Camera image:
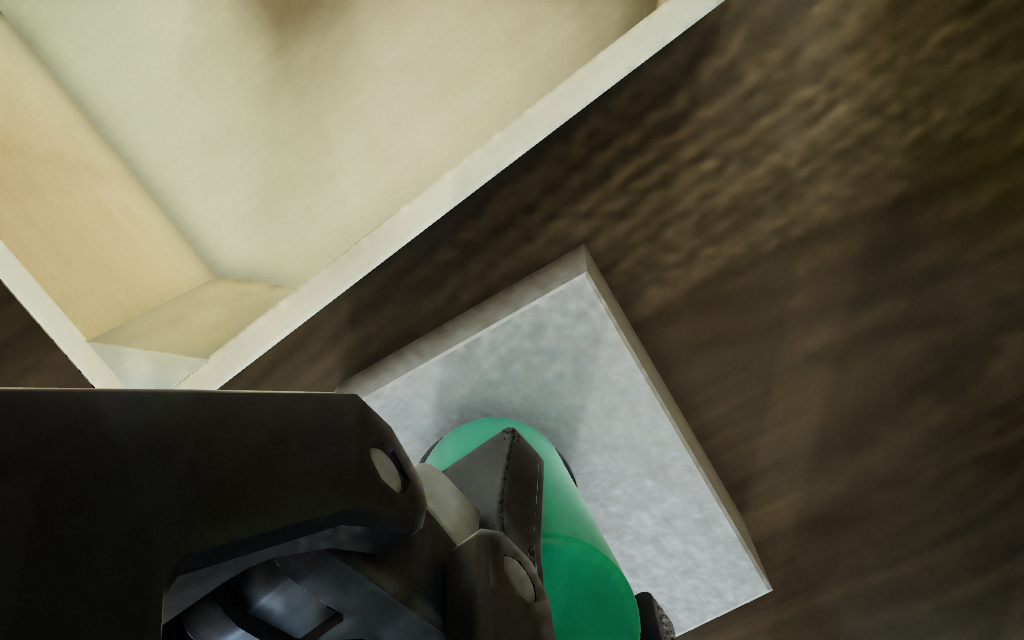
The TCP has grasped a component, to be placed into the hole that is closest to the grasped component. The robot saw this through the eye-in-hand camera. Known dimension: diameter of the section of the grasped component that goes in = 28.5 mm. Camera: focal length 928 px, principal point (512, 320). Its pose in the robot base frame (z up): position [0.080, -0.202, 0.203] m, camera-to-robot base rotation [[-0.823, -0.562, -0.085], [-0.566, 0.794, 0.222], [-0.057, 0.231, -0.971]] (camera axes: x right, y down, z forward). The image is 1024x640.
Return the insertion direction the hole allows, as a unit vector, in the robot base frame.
[0.00, 0.00, -1.00]

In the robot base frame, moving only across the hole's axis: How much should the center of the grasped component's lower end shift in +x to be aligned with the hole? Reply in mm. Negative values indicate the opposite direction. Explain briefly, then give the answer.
Move right ≈ 0.7 mm, along [-0.91, -0.41, 0.00]
Move away from the camera ≈ 4.7 mm, along [-0.41, 0.91, 0.00]
x: 0.7 × -0.91 + 4.7 × -0.41 = -2.6 mm
=> -2.6

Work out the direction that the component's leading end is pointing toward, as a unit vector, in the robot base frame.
[0.08, 0.17, -0.98]

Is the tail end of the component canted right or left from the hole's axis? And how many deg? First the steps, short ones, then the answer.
Leading end at (492, 488)
10 mm back along its center line: (497, 505)
If it were straight, that would be at (488, 510)
The difference has a component of 7.8 px right
At about 5.48 px/mm, that's 7.8 / 5.48 = 1.4 mm
Its tail end leans asin(1.4 / 10) = 8° that way, so its leading end points left
=> 8 degrees right

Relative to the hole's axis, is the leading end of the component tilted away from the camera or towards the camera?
away

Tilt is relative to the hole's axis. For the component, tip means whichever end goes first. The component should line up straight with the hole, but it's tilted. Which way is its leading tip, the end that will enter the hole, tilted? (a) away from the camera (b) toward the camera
a

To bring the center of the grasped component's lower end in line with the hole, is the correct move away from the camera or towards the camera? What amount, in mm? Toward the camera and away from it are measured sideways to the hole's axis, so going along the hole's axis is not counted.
4.7 mm away

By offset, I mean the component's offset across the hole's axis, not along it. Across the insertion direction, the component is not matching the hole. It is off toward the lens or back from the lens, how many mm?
Toward the lens, 4.7 mm.
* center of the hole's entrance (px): (493, 503)
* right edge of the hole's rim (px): (578, 519)
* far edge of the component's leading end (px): (480, 558)
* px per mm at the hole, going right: 5.1
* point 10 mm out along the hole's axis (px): (489, 526)
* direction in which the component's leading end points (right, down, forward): [-0.10, -0.14, 0.98]
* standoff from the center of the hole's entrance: 3.2 mm
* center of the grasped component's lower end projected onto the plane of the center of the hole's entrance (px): (493, 481)
